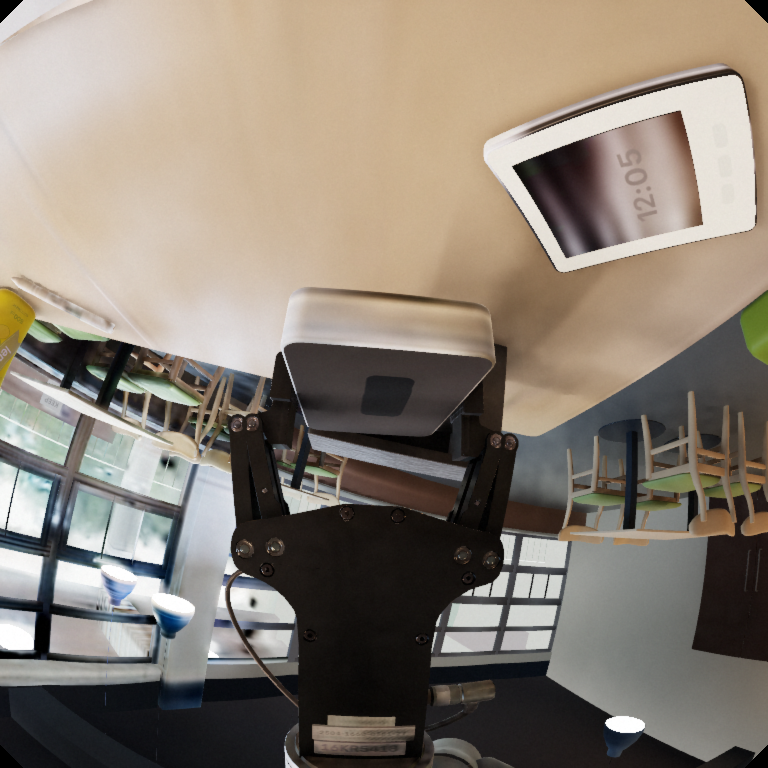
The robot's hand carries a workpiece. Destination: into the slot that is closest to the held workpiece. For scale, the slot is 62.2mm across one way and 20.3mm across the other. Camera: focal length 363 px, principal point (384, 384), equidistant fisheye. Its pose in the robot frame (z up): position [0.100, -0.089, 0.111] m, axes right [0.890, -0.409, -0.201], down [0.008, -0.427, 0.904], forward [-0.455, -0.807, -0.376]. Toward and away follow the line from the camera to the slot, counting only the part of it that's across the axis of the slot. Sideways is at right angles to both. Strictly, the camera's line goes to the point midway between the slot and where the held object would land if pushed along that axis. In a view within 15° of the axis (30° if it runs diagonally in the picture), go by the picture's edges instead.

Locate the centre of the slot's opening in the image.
(408, 424)
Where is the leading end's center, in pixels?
(370, 416)
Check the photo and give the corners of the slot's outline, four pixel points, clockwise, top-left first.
(352, 391), (469, 419), (464, 456), (342, 430)
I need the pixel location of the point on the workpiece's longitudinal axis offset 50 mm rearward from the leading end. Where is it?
(380, 376)
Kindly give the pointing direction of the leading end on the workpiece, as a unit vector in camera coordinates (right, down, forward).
[-0.11, 0.37, 0.92]
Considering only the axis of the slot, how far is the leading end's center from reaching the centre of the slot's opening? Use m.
0.003 m
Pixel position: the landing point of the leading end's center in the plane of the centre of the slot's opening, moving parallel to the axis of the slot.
(369, 418)
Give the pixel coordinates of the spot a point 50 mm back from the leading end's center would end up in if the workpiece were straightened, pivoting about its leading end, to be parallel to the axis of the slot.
(383, 378)
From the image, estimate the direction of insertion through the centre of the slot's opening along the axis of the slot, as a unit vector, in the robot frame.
[-0.53, -0.85, 0.00]
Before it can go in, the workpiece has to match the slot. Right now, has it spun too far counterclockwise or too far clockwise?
counterclockwise
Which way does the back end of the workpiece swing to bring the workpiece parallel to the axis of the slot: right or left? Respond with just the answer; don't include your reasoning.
right
